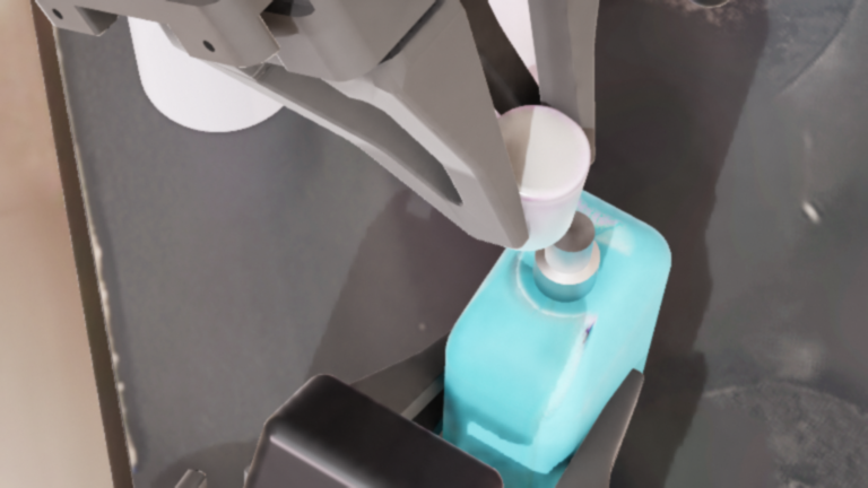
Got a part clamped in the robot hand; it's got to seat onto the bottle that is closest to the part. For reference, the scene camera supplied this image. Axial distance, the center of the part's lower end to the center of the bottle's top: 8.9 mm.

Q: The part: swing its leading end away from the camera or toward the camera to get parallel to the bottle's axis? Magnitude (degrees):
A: Toward, 2°
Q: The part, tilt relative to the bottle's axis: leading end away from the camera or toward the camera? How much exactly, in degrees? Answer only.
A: Away, 2°
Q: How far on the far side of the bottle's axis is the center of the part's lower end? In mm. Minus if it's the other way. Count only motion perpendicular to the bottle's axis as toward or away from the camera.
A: 0
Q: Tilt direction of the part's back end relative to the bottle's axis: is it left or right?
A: Right
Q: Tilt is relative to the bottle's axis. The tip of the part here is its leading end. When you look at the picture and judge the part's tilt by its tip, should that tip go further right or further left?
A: The tip should go further right.
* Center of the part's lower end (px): [523, 204]
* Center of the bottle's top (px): [571, 231]
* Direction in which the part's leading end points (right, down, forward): [-0.08, 0.41, 0.91]
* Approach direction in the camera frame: [-0.01, 0.45, 0.89]
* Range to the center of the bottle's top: 41.7 cm
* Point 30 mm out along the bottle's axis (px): [581, 161]
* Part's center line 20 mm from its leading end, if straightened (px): [527, 156]
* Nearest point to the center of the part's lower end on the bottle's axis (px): [574, 211]
